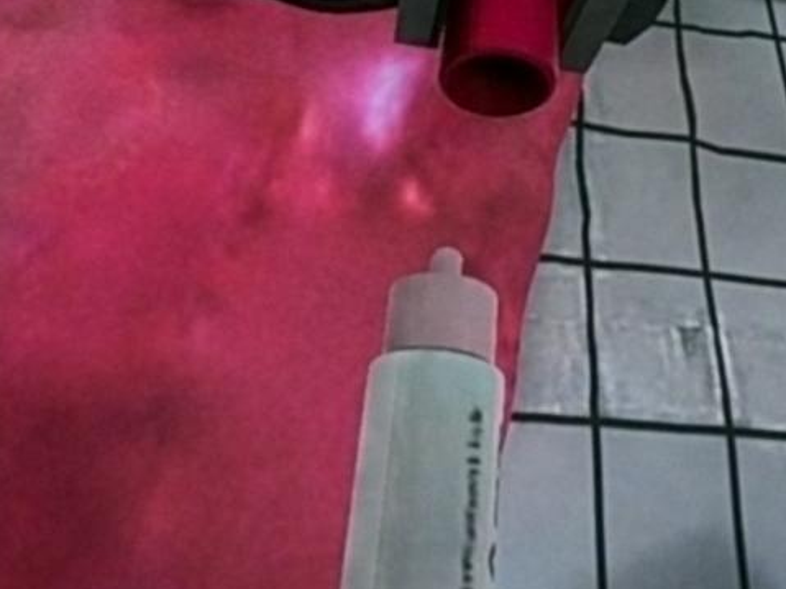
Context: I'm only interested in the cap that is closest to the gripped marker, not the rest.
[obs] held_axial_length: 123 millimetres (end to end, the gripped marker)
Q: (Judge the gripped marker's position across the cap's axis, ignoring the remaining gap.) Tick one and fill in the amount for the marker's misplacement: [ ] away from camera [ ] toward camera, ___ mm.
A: Toward camera, 2.1 mm
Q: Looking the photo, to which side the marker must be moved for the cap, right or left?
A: Right
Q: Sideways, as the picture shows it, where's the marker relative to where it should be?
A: Too far left
